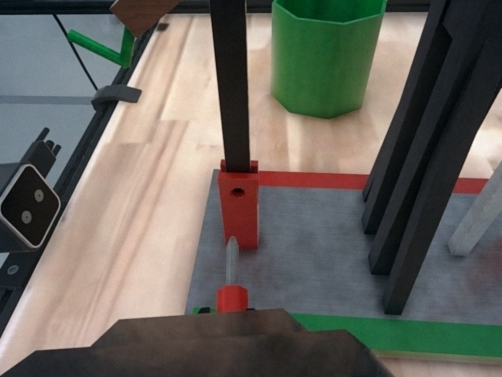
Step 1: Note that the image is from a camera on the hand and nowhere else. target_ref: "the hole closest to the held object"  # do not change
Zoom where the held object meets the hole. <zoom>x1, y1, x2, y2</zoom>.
<zoom>130, 140, 290, 300</zoom>
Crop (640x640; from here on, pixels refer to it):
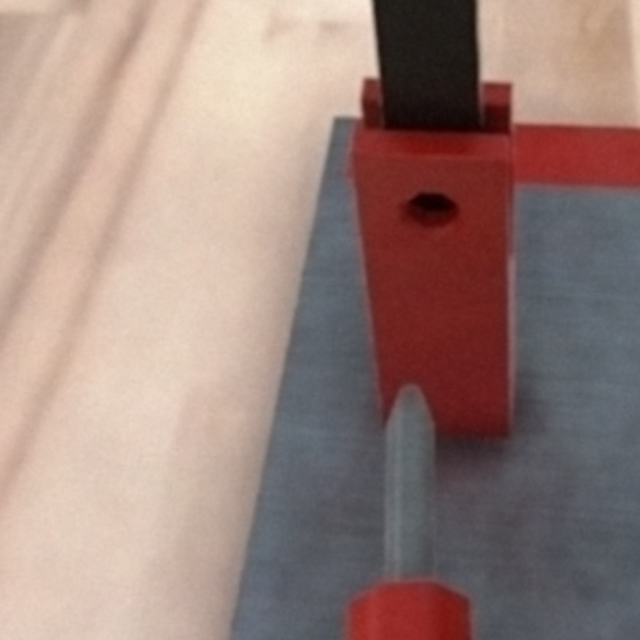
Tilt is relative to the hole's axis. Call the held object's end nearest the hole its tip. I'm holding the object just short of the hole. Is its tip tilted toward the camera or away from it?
Away from the camera.
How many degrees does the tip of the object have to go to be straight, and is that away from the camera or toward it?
4°, toward the camera
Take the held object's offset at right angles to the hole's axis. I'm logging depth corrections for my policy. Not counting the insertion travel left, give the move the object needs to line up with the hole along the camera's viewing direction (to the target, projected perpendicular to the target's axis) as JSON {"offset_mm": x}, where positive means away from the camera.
{"offset_mm": -3.2}
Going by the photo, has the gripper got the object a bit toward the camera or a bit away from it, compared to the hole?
A bit away from the camera, 3.2 mm.
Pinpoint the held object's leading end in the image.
(410, 388)
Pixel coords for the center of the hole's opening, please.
(431, 214)
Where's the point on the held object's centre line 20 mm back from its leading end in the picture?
(410, 517)
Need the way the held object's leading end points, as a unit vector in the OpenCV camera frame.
[-0.04, -0.69, 0.72]
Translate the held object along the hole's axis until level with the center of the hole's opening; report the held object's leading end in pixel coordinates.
(430, 229)
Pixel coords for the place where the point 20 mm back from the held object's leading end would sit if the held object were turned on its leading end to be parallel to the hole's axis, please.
(393, 522)
